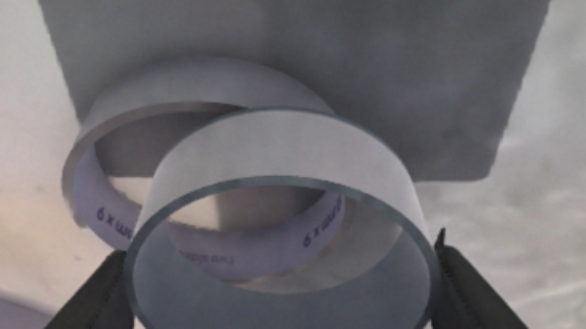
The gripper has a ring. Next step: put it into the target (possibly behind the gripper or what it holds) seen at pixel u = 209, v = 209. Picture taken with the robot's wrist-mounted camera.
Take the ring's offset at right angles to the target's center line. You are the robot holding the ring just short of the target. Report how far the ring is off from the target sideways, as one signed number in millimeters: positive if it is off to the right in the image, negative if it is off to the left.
+17.2 mm

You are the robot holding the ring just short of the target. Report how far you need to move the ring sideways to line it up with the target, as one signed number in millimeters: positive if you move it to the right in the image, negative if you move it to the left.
-17.2 mm

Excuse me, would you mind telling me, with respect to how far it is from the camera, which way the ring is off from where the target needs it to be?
Too near the camera

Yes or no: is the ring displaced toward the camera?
Yes

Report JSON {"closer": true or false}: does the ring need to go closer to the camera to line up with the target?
{"closer": false}

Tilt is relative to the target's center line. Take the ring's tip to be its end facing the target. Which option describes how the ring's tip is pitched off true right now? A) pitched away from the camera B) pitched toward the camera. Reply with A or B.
A

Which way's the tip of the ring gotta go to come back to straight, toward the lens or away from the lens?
Toward

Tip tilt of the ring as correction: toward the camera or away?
As correction, the tip should be tilted 8° toward the camera.
